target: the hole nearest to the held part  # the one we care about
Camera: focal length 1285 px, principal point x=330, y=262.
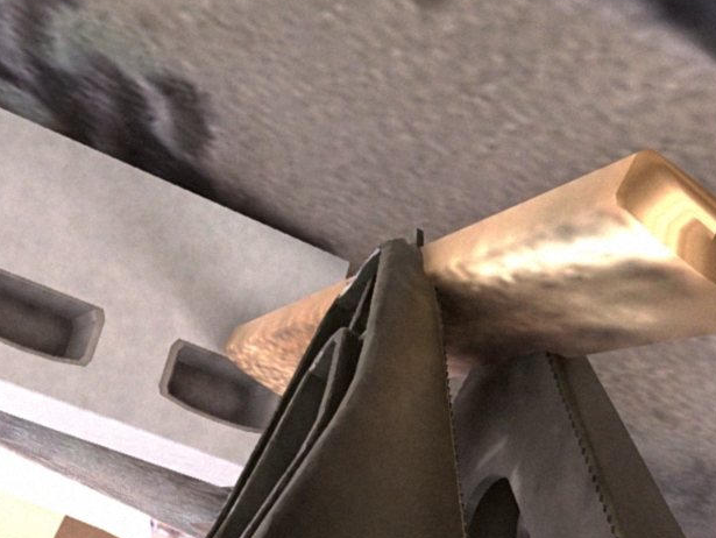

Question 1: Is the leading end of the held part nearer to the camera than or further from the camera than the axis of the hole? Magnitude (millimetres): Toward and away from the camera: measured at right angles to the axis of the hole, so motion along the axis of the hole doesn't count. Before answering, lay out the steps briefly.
Leading end at x=268, y=365, hole at x=224, y=390
Gap along the axis ≈ 1.6 mm
Pushed straight in, it lands at x=263, y=366
Its miss has a component of 43.5 px further from the camera
Scale that way ≈ 5.84 px/mm
Offset = 43.5 / 5.84 = 7.4 mm
Answer: further, 7.4 mm
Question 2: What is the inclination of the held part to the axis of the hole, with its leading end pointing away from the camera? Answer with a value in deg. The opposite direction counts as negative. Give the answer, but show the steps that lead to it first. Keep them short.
Leading end at x=268, y=365
50 mm back along its center line: x=389, y=330
If it were straight, that would be at x=443, y=324
The difference has a component of 51.7 px nearer to the camera
At about 6.92 px/mm, that's 51.7 / 6.92 = 7.5 mm
Its back end leans asin(7.5 / 50) = 9° that way, so its leading end points further from the camera
Answer: +9
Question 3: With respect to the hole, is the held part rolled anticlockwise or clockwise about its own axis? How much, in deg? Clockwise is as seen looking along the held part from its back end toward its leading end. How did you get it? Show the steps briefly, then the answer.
Across its leading end, its midline runs from x=228, y=339 to x=307, y=391
Matched to the hole, that would run from x=223, y=349 to x=311, y=381
So it's rolled about 14° clockwise
Answer: clockwise, 14°
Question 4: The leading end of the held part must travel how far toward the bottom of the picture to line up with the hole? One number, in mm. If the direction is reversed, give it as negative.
+2.3
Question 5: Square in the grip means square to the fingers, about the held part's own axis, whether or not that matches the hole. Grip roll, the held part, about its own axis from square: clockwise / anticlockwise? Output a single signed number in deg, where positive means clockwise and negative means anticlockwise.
+8
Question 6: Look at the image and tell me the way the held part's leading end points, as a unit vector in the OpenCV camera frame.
[-0.34, 0.16, 0.93]
